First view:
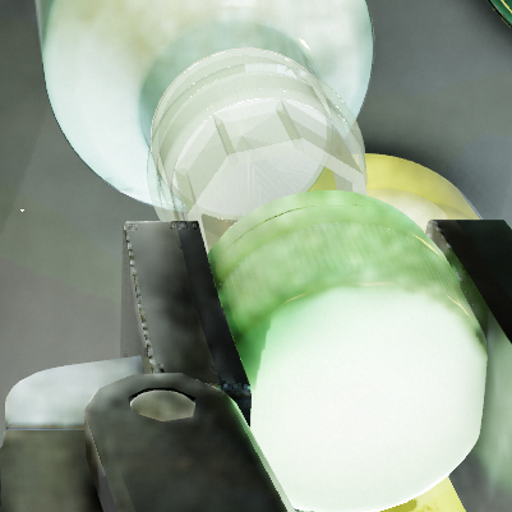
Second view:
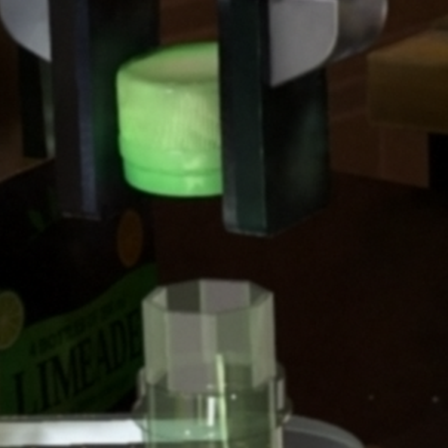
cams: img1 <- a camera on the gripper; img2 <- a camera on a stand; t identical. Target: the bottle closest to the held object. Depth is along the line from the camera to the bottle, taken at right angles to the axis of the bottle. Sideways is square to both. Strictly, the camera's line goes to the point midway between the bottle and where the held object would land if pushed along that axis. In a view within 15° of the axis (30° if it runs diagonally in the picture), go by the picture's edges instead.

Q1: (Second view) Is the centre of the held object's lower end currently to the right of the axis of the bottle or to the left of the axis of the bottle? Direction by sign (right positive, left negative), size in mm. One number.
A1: 0.2
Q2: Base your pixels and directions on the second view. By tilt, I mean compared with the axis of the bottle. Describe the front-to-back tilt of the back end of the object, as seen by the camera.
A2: Leaning toward the camera
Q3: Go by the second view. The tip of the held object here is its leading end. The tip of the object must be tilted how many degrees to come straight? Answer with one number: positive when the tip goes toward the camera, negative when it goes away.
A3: +4°
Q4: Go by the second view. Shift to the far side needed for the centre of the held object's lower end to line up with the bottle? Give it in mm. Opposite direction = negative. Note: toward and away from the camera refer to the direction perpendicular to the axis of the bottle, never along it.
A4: -0.1
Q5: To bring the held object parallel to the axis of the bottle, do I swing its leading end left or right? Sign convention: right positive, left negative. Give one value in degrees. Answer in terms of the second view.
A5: -2
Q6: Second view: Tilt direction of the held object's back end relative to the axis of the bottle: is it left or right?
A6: left
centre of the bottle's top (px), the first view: (281, 228)
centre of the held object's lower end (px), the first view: (317, 305)
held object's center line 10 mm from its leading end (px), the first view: (338, 358)
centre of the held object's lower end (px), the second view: (203, 170)
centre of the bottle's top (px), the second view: (207, 296)
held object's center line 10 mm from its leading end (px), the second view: (199, 110)
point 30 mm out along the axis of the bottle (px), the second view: (200, 113)
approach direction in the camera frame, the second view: [0.06, 0.95, 0.29]
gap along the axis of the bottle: 20.7 mm
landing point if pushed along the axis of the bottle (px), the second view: (208, 296)
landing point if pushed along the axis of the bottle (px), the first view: (283, 226)
